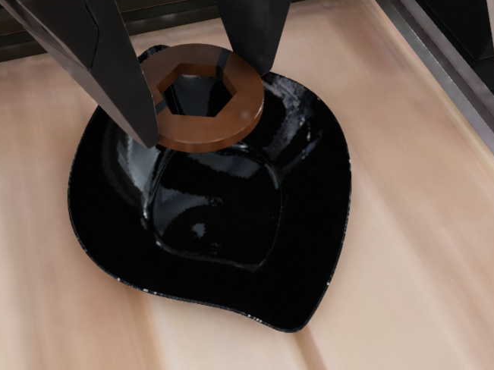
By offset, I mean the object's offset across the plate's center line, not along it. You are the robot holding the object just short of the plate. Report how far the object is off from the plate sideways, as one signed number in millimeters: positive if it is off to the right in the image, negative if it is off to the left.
-4 mm

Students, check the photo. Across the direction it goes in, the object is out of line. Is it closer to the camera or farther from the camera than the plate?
Farther
